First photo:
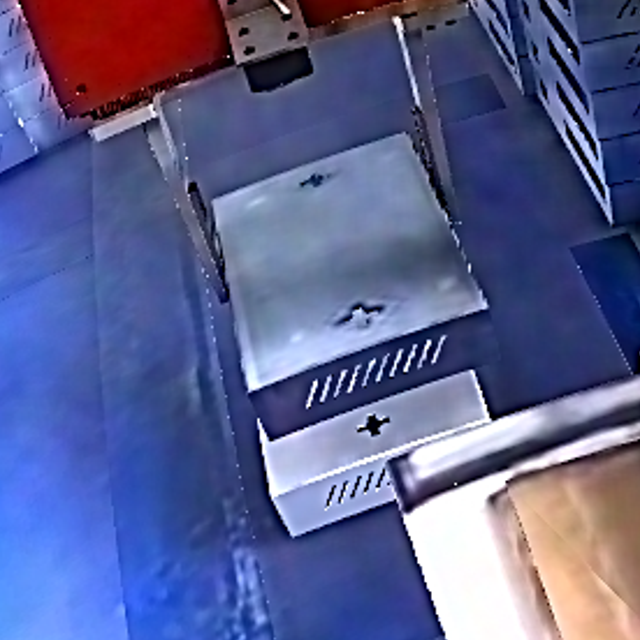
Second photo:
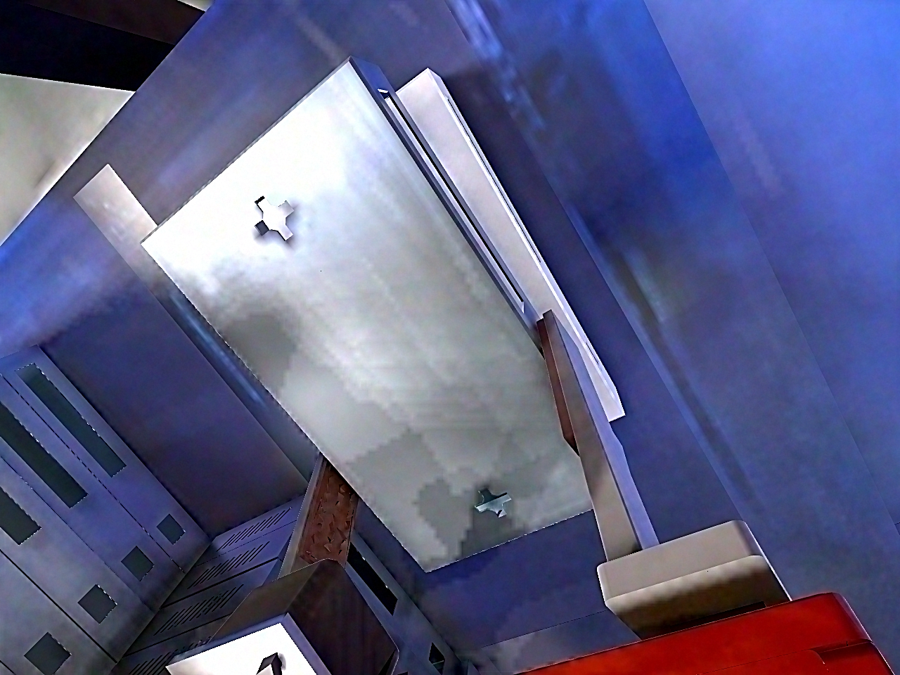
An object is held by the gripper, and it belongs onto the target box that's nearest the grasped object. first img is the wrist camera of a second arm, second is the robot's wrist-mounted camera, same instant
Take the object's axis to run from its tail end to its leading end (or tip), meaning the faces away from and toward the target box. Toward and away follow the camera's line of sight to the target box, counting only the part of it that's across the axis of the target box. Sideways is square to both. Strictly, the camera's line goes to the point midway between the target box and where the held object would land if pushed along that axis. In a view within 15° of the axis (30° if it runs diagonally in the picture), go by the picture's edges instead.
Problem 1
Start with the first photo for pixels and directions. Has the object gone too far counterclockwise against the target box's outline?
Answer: Yes
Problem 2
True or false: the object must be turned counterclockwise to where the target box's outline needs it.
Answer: False
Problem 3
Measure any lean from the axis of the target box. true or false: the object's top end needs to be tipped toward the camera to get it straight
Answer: true
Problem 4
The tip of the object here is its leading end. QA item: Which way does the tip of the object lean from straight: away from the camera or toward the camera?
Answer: The tip leans 2° toward the camera.
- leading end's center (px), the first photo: (350, 292)
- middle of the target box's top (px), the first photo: (349, 339)
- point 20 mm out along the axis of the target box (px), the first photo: (337, 307)
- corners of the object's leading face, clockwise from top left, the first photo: (229, 243), (419, 177), (501, 360), (269, 442)
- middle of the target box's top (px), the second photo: (441, 311)
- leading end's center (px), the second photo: (413, 339)
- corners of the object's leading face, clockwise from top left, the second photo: (190, 226), (378, 65), (622, 446), (436, 524)
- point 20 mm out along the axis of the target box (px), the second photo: (433, 327)
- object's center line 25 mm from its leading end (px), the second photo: (398, 369)
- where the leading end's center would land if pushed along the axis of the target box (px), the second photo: (426, 317)
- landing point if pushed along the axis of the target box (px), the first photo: (365, 335)
